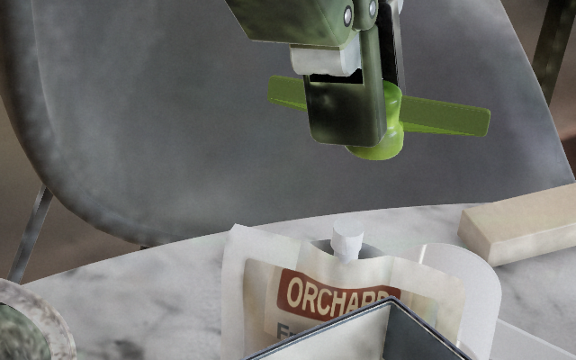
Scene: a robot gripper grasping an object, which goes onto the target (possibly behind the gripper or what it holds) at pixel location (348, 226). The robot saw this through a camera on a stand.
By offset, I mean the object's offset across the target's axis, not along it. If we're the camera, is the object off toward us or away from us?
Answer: toward us
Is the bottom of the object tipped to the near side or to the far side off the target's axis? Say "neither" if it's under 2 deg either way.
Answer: Near side
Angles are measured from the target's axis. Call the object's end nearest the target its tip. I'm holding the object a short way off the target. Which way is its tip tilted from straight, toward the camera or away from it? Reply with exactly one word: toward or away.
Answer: toward
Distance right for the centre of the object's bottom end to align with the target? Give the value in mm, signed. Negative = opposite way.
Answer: -3
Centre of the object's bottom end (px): (371, 148)
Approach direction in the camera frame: [-0.09, 0.78, 0.62]
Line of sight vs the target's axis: 50 deg
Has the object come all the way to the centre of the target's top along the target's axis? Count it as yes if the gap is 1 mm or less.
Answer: No
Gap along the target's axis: 34 mm
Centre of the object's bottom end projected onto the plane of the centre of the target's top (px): (357, 233)
